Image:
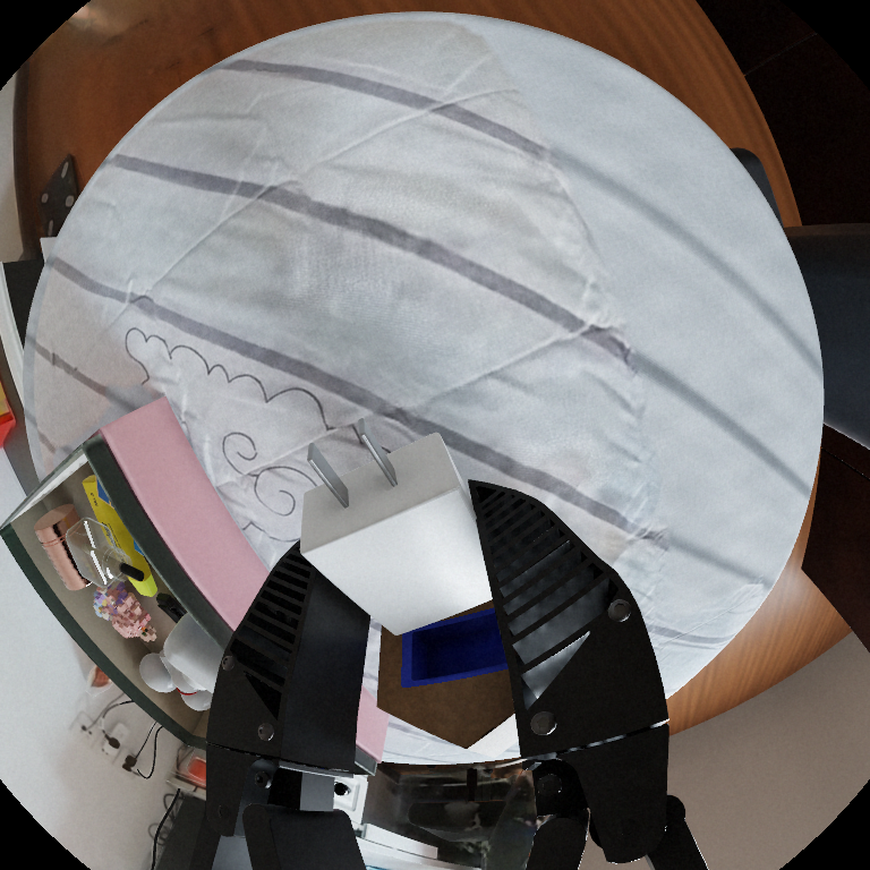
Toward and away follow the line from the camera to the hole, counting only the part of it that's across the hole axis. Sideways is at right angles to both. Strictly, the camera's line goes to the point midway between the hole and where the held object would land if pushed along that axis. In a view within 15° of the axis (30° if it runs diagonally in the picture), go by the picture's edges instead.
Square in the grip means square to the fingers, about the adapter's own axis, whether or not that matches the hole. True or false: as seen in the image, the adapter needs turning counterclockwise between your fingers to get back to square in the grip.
False

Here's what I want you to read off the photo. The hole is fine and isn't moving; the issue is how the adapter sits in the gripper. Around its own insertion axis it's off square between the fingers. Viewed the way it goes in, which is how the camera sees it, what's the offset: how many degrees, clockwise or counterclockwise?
11.1 degrees counterclockwise

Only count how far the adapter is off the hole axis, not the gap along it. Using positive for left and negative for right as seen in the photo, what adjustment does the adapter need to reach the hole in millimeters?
+9.4 mm

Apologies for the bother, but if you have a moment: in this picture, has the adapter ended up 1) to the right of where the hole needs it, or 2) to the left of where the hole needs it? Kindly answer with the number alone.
1

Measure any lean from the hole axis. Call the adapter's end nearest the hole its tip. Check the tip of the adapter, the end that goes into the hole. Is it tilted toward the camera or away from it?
Away from it

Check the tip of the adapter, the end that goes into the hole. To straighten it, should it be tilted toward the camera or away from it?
Toward the camera

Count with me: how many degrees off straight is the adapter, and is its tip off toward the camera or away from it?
4.9 degrees, away from the camera.

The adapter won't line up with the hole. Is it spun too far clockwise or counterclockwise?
It's spun 9.8° too far counterclockwise.
